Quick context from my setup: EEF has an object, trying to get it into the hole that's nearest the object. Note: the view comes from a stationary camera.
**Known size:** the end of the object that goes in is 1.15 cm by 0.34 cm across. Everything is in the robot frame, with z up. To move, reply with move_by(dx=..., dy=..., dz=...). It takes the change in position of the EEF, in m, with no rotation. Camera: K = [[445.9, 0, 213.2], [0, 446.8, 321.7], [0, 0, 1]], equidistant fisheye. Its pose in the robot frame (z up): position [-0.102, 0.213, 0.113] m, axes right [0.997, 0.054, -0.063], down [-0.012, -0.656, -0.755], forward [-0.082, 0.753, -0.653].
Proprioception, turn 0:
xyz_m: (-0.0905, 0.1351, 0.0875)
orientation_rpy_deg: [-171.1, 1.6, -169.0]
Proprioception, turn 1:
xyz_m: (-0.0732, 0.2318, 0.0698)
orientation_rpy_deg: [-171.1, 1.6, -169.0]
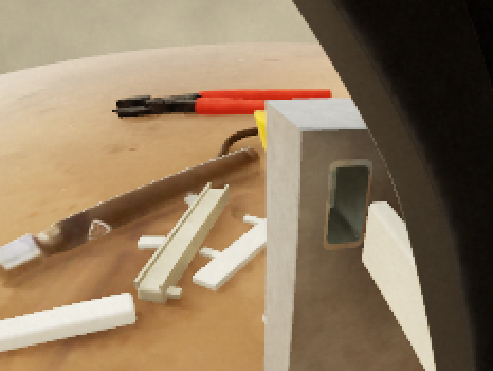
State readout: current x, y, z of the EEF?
(-0.0732, 0.2318, 0.0698)
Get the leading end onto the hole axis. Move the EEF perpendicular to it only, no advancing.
move_by(dx=-0.0004, dy=-0.0001, dz=-0.0002)
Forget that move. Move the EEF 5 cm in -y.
move_by(dx=0.0000, dy=-0.0500, dz=0.0000)
